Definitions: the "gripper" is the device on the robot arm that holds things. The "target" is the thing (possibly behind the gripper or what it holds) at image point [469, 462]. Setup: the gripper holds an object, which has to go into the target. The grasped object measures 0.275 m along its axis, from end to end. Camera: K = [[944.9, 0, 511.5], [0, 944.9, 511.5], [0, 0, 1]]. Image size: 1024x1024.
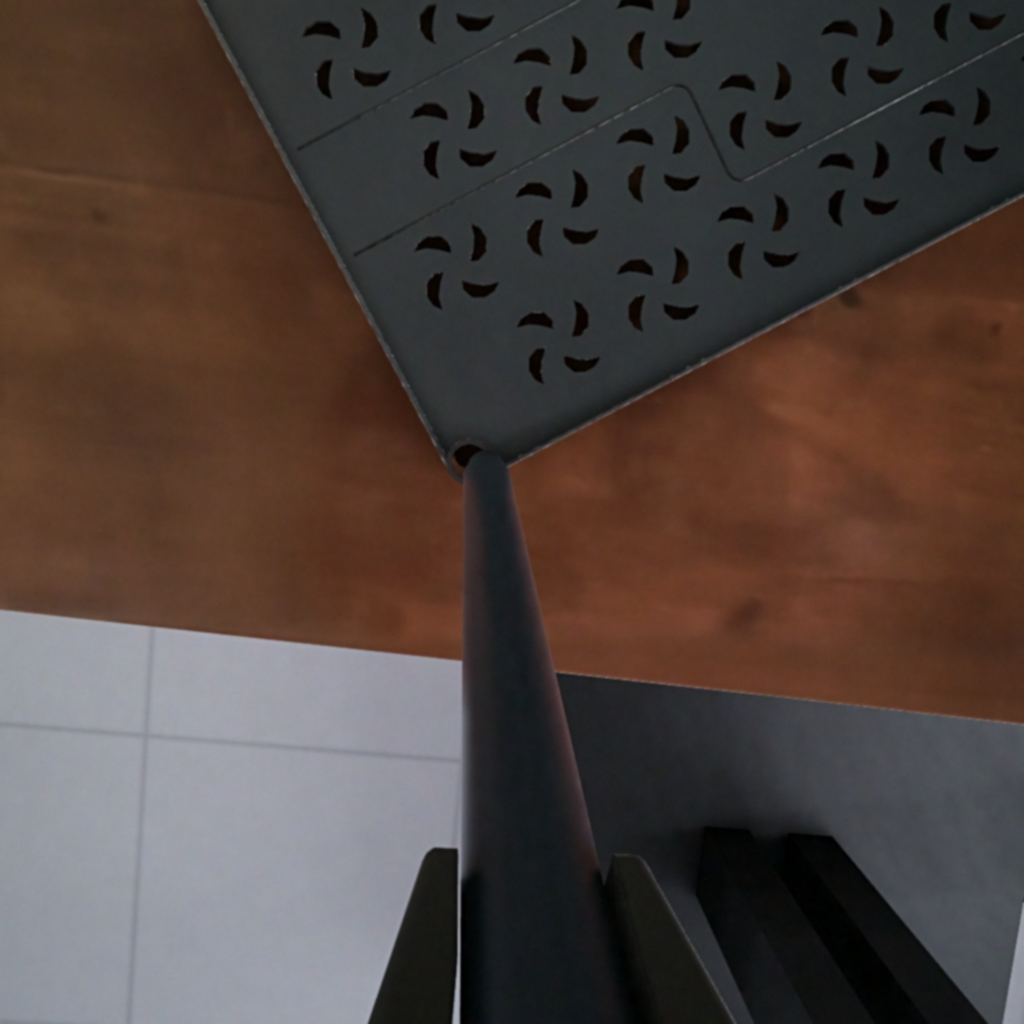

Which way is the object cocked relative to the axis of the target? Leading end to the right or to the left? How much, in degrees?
0 degrees

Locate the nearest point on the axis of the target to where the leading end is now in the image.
(469, 462)

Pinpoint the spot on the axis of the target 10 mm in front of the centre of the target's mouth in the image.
(469, 464)

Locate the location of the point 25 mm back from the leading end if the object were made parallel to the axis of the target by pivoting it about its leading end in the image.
(487, 473)

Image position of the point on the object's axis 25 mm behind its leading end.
(487, 482)

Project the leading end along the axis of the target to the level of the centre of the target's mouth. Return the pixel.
(485, 467)

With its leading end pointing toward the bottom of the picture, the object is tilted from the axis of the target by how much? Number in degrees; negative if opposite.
-7

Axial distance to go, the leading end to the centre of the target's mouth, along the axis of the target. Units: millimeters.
Hard to tell when looking along the axis: about 0 to 12 mm. A side view would help.

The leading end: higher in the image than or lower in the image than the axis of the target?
lower

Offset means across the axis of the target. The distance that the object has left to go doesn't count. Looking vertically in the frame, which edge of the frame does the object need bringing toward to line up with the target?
The top edge

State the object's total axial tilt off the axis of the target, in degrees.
7
